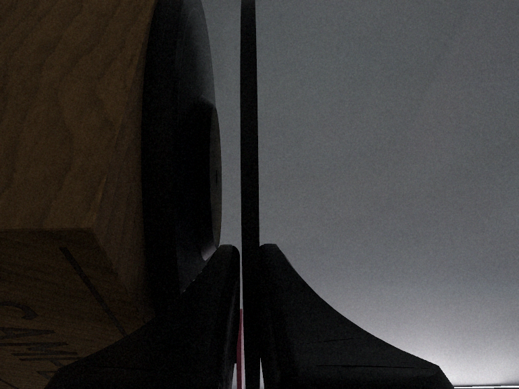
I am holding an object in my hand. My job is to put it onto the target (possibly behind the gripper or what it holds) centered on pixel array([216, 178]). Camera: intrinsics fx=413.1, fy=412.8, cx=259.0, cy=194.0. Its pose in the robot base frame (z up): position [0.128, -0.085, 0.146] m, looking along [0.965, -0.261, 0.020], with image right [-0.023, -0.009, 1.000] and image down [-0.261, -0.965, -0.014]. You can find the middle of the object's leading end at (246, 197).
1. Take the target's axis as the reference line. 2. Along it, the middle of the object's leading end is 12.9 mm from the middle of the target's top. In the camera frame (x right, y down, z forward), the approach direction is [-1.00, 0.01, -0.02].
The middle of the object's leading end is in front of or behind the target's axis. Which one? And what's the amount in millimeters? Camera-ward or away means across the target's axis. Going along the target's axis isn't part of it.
Unclear from this view: somewhere between 21.0 mm in front and 0.0 mm. A closer look or another angle would help.

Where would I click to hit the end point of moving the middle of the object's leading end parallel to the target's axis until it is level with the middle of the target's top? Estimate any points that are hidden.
(214, 197)

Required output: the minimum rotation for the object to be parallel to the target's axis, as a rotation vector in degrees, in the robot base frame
[0, 0, 0]

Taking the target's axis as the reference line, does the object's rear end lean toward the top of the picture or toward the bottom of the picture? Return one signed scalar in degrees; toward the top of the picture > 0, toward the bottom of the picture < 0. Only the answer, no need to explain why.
0

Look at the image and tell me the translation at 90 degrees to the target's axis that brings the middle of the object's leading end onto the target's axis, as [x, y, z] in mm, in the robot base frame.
[15.6, 4.5, 0.0]

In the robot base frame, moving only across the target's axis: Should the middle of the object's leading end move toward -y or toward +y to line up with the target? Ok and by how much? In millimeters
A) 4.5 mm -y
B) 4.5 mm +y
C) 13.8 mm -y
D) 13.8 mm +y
B

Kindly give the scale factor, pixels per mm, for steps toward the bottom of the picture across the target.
2.3

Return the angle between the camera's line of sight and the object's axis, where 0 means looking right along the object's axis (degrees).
89

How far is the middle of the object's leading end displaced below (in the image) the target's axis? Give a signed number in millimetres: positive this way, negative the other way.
8.2

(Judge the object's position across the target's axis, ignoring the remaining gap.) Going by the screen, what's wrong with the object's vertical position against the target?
It's low

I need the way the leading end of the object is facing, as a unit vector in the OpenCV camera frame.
[-1.00, 0.01, -0.02]
